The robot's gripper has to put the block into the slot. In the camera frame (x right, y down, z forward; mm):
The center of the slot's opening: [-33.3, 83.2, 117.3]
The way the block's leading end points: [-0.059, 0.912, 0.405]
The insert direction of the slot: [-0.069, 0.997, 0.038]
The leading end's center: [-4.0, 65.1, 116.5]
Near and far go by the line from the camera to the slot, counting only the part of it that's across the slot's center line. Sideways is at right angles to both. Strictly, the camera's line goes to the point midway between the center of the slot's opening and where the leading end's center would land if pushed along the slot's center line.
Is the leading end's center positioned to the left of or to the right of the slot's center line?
right
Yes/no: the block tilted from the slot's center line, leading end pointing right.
yes
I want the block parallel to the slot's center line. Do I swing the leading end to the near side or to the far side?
near side
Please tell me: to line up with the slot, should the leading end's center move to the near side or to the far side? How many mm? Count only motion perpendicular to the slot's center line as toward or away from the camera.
far side, 3 mm
